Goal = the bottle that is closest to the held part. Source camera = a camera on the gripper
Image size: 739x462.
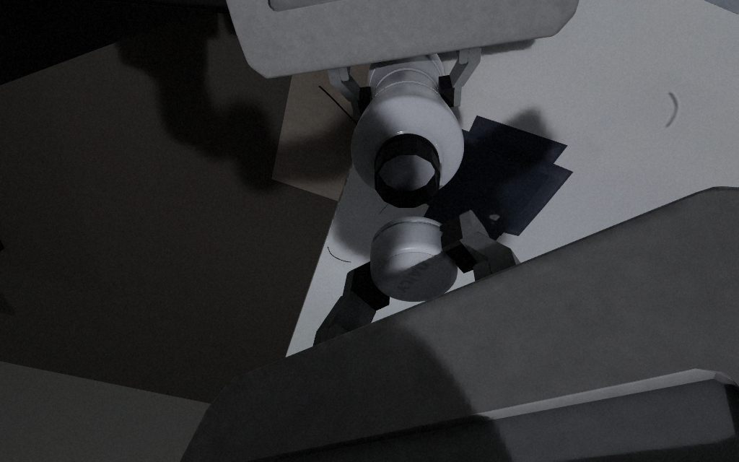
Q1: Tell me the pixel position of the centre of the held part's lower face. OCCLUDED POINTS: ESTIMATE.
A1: [412, 248]
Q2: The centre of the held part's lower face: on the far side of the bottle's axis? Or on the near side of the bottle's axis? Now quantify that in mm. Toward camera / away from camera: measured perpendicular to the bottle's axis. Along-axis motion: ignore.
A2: Far side, 17.8 mm
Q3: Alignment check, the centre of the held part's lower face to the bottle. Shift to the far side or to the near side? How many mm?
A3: Near side, 17.8 mm
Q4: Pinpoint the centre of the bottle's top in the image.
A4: [406, 181]
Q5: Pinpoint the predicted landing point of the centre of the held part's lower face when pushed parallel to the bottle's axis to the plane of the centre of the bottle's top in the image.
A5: [411, 209]
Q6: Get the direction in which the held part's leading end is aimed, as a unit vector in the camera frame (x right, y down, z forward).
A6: [0.07, -0.66, 0.75]
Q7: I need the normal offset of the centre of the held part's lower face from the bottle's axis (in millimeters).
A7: 17.9 mm
